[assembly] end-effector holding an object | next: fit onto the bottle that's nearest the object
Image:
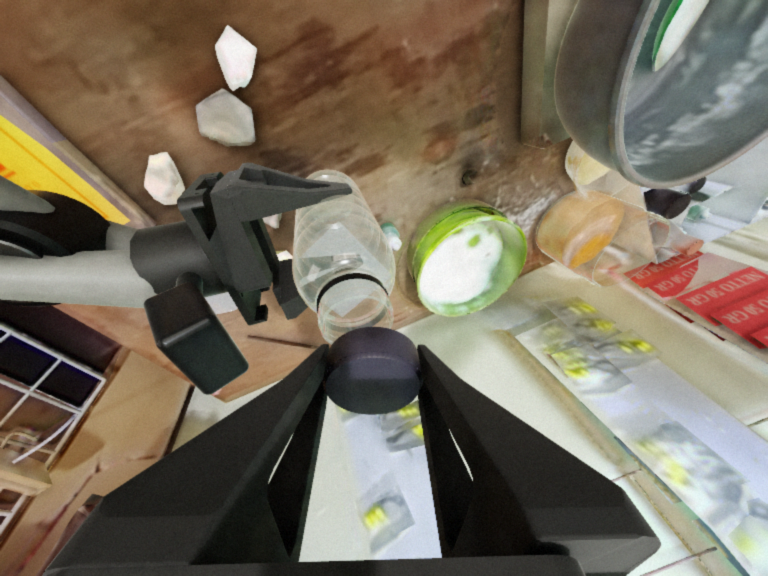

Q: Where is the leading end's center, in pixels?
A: [373, 360]

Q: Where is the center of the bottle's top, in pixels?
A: [358, 324]

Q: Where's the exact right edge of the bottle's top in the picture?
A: [393, 315]

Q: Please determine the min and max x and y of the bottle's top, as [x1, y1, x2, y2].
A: [320, 295, 393, 349]

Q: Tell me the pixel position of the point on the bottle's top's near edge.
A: [351, 296]

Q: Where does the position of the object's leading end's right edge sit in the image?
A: [418, 355]

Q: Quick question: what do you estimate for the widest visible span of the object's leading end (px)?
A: 91 px

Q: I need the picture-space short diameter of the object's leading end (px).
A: 60 px

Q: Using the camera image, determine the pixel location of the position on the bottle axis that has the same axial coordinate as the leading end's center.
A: [366, 361]

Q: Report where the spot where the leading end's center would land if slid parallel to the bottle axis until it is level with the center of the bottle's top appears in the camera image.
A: [364, 323]

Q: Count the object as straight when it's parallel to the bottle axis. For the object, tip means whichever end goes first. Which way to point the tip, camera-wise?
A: Toward the camera.

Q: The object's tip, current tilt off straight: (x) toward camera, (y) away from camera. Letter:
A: y

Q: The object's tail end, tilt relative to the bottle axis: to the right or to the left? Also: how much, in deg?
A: left, 11.2°

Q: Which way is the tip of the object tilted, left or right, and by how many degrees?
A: Right, 11.2 degrees
